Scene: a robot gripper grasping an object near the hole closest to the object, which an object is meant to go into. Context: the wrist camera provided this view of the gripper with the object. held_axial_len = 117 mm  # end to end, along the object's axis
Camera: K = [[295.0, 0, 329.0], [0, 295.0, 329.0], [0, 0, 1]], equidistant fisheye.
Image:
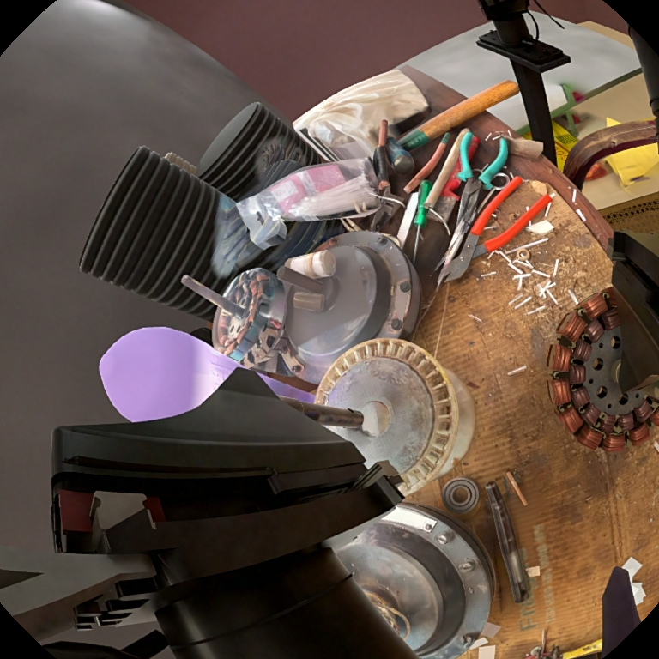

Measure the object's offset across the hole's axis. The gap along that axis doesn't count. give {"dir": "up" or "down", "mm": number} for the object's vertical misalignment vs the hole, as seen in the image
{"dir": "down", "mm": 2}
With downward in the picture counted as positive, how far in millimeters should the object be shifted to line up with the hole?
-2 mm
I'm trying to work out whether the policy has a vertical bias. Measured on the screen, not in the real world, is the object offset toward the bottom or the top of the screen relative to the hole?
Bottom
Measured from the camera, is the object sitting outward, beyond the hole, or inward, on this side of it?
Outward
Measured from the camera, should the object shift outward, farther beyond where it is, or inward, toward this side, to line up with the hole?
Inward
